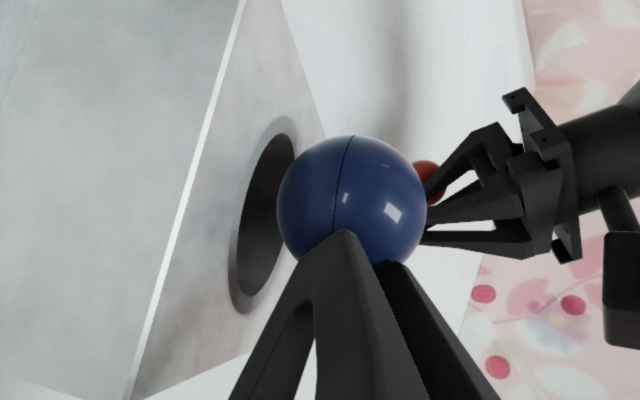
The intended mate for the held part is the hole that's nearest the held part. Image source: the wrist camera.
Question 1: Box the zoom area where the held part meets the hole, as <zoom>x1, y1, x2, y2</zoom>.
<zoom>150, 0, 540, 390</zoom>
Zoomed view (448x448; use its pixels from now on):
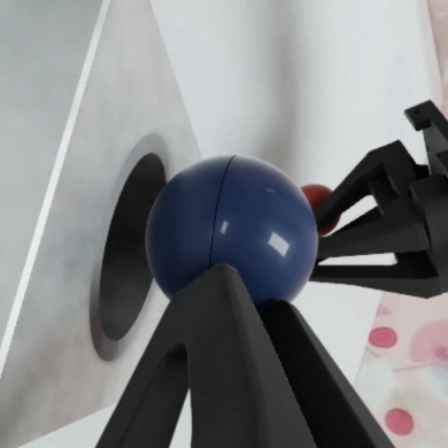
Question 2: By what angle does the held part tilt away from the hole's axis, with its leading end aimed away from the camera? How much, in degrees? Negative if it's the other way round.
5.1
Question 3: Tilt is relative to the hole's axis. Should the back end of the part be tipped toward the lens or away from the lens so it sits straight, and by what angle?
Away from the lens, 5.1°
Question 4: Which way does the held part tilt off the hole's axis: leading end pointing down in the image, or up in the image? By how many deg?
Down, 4.7°
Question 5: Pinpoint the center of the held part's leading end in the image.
(151, 231)
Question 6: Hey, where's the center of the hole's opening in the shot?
(138, 247)
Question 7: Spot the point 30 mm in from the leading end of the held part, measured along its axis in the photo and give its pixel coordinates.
(292, 247)
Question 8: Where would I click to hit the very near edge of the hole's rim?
(105, 242)
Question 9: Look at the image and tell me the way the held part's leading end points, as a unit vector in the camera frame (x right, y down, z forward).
[-0.96, -0.10, 0.26]
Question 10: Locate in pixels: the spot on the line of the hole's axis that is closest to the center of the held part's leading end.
(147, 249)
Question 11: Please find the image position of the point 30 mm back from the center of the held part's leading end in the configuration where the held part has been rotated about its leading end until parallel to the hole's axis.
(291, 259)
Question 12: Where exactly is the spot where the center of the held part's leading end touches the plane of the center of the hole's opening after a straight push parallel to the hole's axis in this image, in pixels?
(141, 229)
